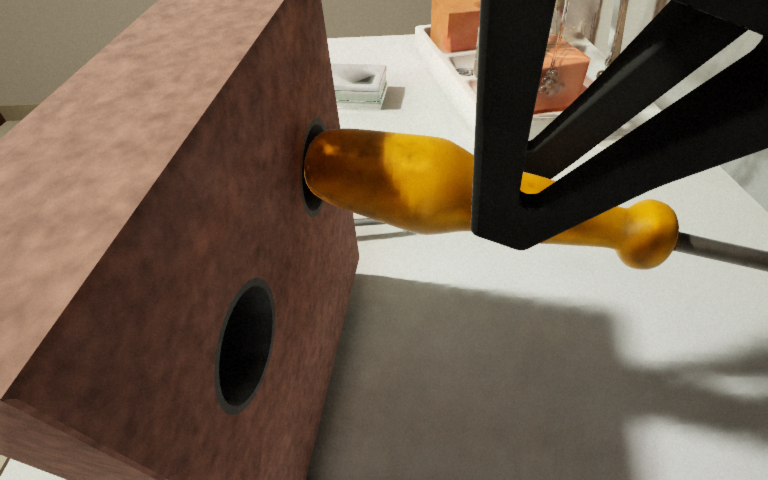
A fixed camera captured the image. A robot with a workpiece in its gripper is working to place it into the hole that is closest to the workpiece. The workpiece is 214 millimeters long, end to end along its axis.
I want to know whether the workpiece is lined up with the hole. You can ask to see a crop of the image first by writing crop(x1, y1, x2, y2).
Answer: crop(190, 30, 460, 300)
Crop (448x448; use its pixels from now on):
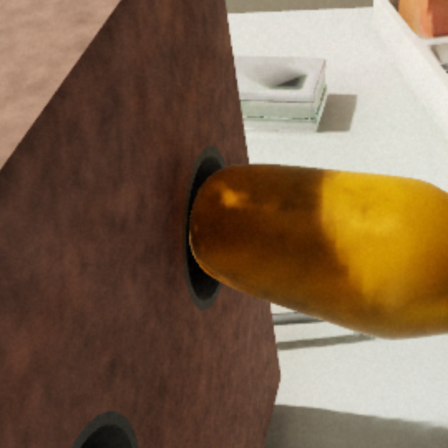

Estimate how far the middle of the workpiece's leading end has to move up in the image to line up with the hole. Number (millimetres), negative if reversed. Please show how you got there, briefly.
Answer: Leading end at (196, 215), hole at (209, 229)
Gap along the axis ≈ 1.7 mm
Pushed straight in, it lands at (186, 214)
Its miss has a component of 13.2 px up in the image
Scale that way ≈ 5.98 px/mm
Offset = 13.2 / 5.98 = 2.2 mm
So: -2.2

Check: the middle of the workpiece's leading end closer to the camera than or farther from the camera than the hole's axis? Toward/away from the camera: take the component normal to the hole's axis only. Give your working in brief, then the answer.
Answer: Leading end at (196, 215), hole at (209, 229)
Gap along the axis ≈ 1.7 mm
Pushed straight in, it lands at (186, 214)
Its miss has a component of 24.2 px closer to the camera
Scale that way ≈ 1.86 px/mm
Offset = 24.2 / 1.86 = 13.0 mm
So: closer

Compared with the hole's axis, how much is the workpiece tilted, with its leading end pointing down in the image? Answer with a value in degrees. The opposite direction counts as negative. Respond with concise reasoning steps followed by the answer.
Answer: Leading end at (196, 215)
30 mm back along its center line: (379, 255)
If it were straight, that would be at (383, 227)
The difference has a component of 28.3 px down in the image
At about 6.48 px/mm, that's 28.3 / 6.48 = 4.4 mm
Its rear end leans asin(4.4 / 30) = 8° that way, so its leading end points up in the image
So: -8

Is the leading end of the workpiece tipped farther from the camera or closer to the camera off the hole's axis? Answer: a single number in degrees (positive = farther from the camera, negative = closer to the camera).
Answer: -3
